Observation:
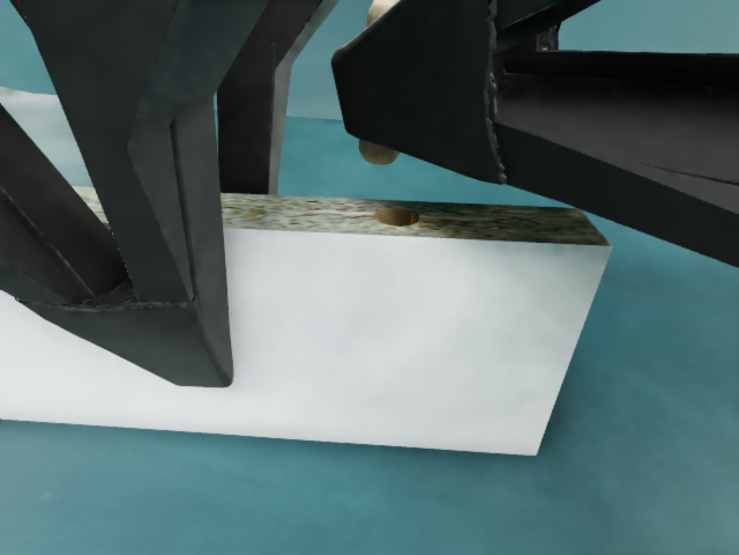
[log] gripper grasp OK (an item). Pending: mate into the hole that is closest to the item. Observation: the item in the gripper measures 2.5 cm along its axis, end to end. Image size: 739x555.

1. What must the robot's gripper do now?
Tilt the item's rear end 4° left and 9° away from the camera, pivoting on its lower end. Shift the item 3.7 mm right and 7.3 mm towards the camera. Then slide it straight in.
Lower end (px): x=378, y=158
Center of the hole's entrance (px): x=396, y=216
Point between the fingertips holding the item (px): x=380, y=30
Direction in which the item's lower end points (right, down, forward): [-0.08, 0.75, 0.66]
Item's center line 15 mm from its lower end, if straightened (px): x=381, y=68
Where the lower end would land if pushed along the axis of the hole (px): x=377, y=200
